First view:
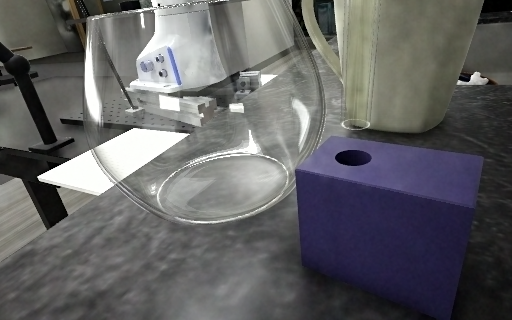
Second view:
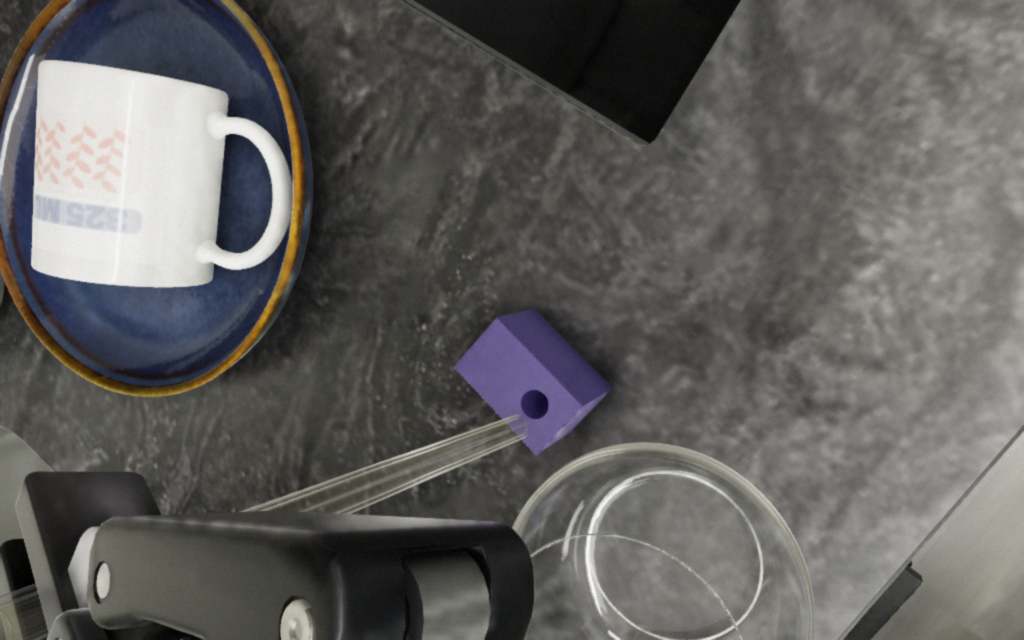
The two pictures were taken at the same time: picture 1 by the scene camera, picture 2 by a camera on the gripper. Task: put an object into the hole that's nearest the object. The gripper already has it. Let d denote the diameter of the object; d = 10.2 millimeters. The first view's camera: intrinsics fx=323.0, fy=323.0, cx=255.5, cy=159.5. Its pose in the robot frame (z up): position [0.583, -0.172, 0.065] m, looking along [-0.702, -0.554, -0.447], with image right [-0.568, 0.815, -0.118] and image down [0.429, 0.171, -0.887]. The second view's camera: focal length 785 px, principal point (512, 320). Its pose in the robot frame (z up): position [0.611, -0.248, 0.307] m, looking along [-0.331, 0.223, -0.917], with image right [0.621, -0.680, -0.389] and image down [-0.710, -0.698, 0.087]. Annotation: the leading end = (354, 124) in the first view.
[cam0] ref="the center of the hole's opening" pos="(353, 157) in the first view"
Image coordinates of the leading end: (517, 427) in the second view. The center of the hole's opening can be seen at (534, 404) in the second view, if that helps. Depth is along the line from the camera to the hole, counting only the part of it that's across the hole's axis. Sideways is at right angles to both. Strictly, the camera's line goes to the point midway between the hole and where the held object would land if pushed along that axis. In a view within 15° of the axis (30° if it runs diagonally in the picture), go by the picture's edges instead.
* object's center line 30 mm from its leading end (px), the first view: (360, 34)
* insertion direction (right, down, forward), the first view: [0.12, 0.89, 0.45]
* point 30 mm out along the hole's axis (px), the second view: (505, 419)
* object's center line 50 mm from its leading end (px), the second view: (460, 449)
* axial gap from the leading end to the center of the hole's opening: 8.7 mm
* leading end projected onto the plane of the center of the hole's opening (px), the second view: (525, 422)
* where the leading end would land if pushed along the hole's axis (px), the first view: (354, 146)

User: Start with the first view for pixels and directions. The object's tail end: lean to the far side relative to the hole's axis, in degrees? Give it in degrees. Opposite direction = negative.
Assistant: -3

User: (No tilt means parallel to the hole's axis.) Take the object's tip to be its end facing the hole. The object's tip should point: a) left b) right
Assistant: b

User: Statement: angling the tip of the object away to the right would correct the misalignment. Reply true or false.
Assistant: true

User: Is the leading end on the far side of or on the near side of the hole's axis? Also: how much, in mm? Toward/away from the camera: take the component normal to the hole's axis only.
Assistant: far side, 8.8 mm

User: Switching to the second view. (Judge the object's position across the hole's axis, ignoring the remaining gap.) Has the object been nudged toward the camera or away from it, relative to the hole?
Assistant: Away from it

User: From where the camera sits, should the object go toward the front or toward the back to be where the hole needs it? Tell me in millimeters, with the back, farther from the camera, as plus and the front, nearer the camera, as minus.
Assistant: -7.3 mm

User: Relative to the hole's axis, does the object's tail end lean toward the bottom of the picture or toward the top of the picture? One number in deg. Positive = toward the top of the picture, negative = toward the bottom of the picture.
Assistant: 3

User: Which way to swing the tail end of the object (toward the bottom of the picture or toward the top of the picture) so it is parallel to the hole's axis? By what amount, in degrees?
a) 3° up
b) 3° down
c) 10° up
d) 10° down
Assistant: b
